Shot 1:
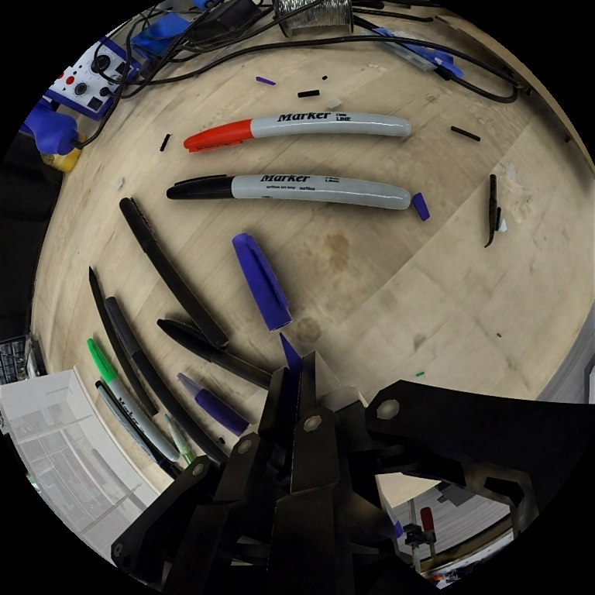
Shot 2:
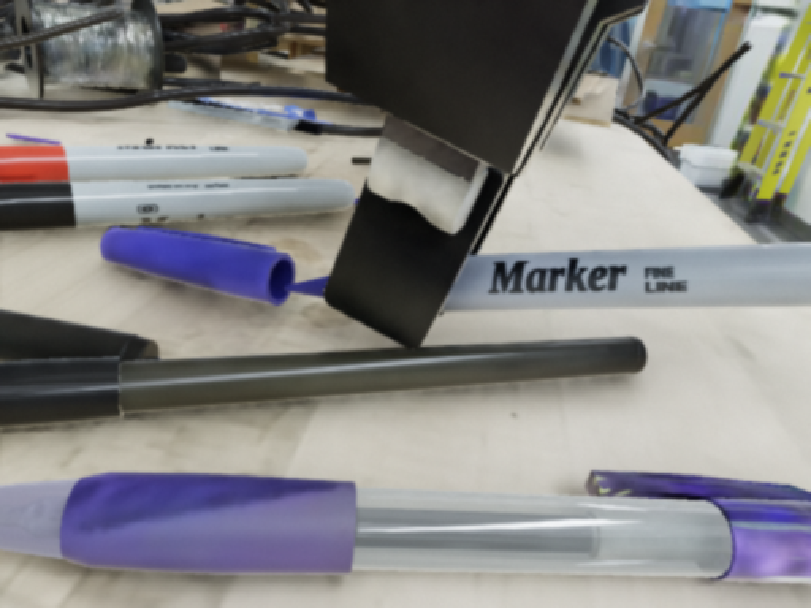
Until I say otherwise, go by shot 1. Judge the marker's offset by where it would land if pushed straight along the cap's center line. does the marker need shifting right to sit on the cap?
yes
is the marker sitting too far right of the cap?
no
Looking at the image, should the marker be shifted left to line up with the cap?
No
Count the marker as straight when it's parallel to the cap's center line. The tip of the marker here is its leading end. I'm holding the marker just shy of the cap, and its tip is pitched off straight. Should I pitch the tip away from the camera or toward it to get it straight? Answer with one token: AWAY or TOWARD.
TOWARD
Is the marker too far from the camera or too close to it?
Too far from the camera, by 2 mm.
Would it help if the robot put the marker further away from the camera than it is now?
No
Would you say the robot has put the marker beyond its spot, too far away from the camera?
Yes
